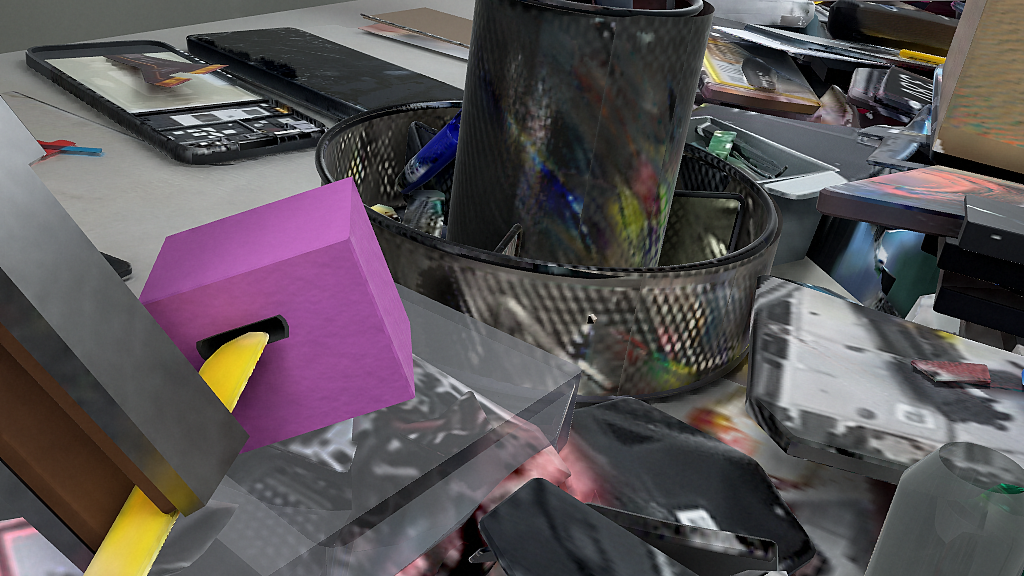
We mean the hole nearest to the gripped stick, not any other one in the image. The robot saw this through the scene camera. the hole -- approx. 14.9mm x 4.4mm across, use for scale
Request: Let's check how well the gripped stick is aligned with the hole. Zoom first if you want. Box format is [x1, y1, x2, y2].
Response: [180, 260, 340, 420]
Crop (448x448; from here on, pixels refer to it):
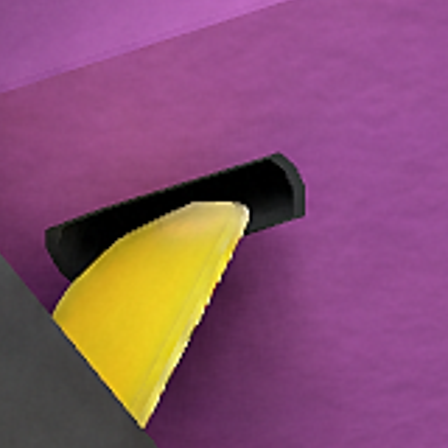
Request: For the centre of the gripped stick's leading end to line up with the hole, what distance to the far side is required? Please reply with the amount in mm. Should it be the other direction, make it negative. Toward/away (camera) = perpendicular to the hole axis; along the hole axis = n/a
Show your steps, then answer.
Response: Leading end at (183, 212), hole at (177, 220)
Gap along the axis ≈ -0.1 mm
Pushed straight in, it lands at (183, 213)
Its miss has a component of 7.6 px to the near side
Scale that way ≈ 14.05 px/mm
Offset = 7.6 / 14.05 = 0.5 mm
=> +0.5
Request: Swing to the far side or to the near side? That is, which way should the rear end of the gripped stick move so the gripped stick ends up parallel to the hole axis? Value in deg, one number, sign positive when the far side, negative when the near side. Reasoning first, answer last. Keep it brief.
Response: If it were straight, the gripped stick would be seen about 30° from end-on
It's seen about 37° from end-on
Its rear end leans 37 - 30 = 7° to the far side, so its leading end points to the near side
=> -7
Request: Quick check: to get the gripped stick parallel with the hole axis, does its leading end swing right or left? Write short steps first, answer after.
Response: Leading end at (183, 212)
10 mm back along its center line: (133, 303)
If it were straight, that would be at (165, 295)
The difference has a component of 29.4 px left
At about 17.46 px/mm, that's 29.4 / 17.46 = 1.7 mm
Its rear end leans asin(1.7 / 10) = 10° that way, so its leading end points right
=> left
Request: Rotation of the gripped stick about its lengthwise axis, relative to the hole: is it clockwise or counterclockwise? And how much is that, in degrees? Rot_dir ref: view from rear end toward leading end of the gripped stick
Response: counterclockwise, 8 deg
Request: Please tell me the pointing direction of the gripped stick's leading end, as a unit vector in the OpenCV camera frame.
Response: [0.07, -0.50, 0.86]
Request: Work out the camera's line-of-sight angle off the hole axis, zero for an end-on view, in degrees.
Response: 30 deg
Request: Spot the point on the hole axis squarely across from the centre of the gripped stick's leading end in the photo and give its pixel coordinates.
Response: (177, 219)
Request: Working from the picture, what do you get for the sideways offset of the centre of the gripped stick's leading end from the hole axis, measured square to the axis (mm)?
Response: 0.6 mm
